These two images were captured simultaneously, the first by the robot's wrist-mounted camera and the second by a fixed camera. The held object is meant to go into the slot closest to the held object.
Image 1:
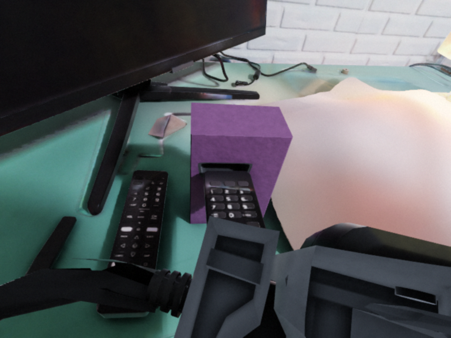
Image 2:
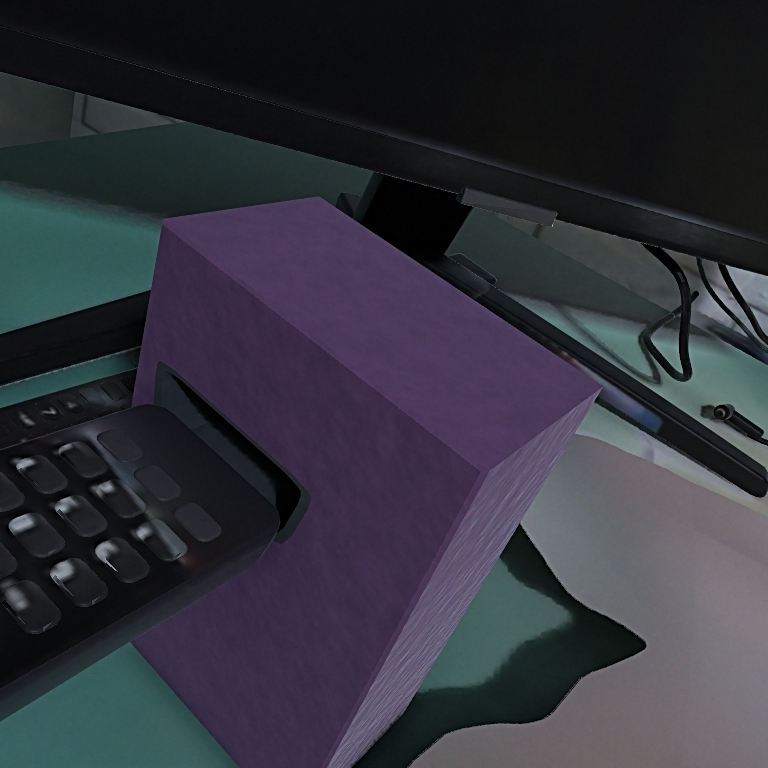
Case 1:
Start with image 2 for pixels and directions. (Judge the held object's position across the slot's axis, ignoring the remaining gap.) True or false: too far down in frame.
True
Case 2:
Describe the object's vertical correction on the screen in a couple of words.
Move it up
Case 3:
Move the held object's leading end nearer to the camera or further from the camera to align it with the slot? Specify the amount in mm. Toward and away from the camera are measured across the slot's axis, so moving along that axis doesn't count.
nearer, 3.9 mm
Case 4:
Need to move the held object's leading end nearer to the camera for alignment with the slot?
yes
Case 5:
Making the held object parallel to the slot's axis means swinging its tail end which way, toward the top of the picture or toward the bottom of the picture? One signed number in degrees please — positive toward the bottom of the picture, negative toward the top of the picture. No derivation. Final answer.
1
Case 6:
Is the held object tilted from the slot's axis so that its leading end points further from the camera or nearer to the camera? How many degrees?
further, 4°
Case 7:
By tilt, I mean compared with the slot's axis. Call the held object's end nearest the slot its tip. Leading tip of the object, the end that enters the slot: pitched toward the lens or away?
Away
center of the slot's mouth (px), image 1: (224, 170)
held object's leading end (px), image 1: (225, 176)
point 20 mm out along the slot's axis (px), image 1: (226, 185)
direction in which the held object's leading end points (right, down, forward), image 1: [-0.12, -0.65, 0.75]
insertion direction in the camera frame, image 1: [-0.09, -0.70, 0.71]
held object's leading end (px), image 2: (213, 480)
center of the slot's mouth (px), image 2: (222, 454)
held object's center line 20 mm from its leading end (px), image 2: (143, 512)
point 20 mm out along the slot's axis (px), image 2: (150, 488)
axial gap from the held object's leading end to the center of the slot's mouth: 2.4 mm
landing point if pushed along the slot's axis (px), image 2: (221, 476)
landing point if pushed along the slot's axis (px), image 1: (225, 174)
